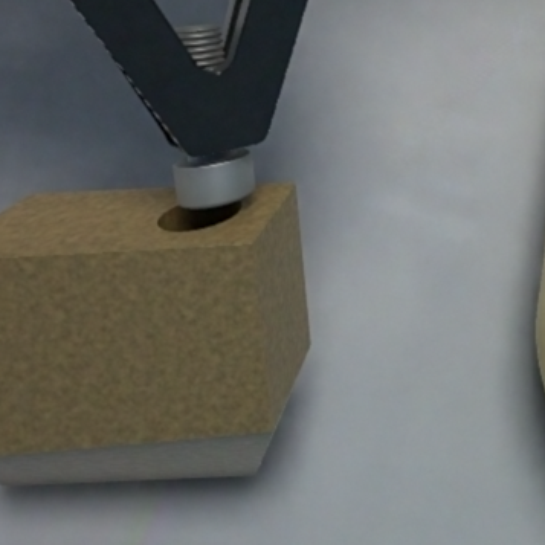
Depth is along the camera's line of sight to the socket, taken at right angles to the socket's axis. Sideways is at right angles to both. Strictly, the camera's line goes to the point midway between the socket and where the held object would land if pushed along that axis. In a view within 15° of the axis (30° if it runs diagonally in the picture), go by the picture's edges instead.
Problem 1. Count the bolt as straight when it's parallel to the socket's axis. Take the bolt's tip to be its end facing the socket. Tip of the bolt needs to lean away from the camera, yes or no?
Yes

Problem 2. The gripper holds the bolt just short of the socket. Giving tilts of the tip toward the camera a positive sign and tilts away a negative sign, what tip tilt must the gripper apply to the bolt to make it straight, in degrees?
-8.3°

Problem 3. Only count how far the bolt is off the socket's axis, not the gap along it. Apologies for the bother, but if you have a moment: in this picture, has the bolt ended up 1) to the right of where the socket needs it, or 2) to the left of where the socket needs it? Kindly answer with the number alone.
1
